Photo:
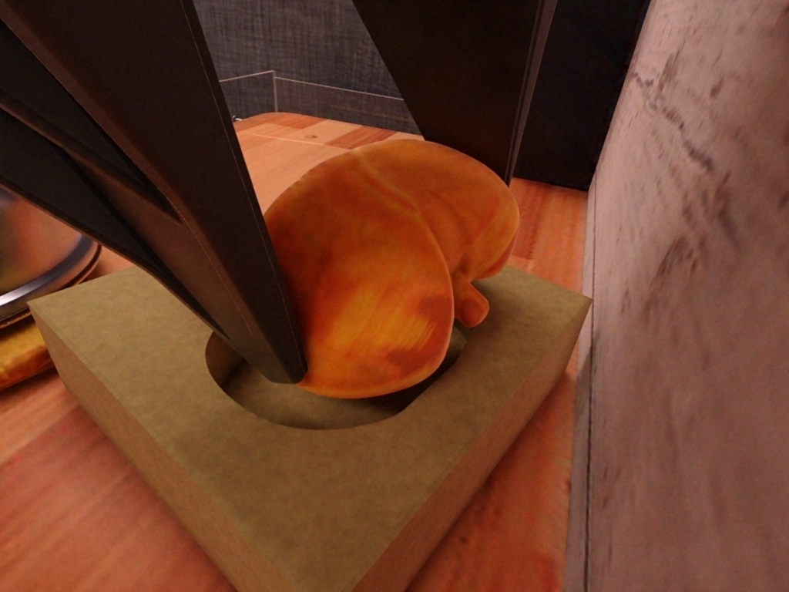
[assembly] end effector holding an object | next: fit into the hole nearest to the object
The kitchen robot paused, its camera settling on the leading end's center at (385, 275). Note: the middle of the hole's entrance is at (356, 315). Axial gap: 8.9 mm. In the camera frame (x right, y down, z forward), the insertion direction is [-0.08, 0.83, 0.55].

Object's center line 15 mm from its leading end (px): (382, 219)
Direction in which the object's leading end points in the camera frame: [0.02, 0.69, 0.72]
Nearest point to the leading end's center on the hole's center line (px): (357, 281)
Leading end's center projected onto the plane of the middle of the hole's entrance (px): (382, 308)
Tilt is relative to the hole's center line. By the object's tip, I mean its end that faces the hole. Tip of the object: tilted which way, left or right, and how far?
5° to the right
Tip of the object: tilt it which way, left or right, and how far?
5° to the left
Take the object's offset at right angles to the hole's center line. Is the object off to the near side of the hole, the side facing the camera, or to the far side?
far
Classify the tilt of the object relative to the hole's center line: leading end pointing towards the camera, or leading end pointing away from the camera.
Away
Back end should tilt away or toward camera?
away
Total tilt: 14°
